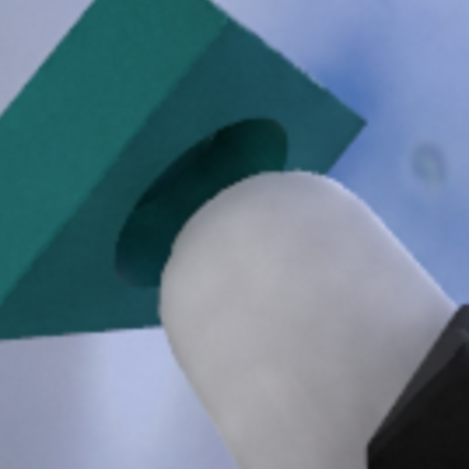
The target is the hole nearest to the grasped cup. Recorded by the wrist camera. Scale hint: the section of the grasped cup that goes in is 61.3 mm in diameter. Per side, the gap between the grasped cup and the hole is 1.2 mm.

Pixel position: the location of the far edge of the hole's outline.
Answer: (239, 234)
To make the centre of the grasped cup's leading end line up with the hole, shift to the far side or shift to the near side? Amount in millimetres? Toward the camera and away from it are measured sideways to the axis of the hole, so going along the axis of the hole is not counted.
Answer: Can't tell exactly from this view: somewhere between 5.0 mm to the far side and 15.0 mm to the far side. A closer look or another angle would help.
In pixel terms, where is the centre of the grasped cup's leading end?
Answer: (234, 222)
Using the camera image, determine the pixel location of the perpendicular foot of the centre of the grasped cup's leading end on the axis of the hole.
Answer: (242, 237)
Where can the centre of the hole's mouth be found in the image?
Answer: (209, 204)
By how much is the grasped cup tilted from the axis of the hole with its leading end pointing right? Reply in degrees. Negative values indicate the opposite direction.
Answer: 8
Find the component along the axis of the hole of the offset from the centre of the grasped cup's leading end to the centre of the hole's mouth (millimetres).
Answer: 15.4
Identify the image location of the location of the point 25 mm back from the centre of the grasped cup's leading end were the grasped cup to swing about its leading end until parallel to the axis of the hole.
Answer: (296, 284)
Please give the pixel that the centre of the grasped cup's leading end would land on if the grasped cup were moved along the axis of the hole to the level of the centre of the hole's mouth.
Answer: (199, 187)
